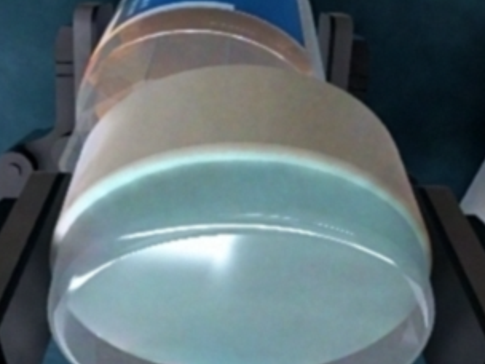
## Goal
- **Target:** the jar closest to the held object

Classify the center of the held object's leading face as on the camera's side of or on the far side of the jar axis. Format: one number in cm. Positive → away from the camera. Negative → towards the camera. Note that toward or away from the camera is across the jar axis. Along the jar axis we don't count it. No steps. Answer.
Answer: -0.35
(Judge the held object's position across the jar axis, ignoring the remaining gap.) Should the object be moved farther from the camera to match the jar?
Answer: Yes
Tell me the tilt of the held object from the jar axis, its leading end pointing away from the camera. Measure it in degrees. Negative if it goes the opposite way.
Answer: -3
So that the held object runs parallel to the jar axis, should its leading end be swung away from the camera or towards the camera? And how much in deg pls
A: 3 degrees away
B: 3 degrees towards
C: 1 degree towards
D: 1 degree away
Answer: A
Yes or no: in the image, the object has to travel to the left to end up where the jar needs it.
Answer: Yes
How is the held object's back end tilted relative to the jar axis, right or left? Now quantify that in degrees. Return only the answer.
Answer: Right, 2 degrees
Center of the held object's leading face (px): (238, 196)
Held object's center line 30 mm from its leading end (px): (239, 331)
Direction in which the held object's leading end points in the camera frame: [0.01, -0.61, 0.79]
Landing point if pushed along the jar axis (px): (238, 182)
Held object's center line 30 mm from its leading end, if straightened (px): (235, 326)
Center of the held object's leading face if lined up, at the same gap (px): (194, 204)
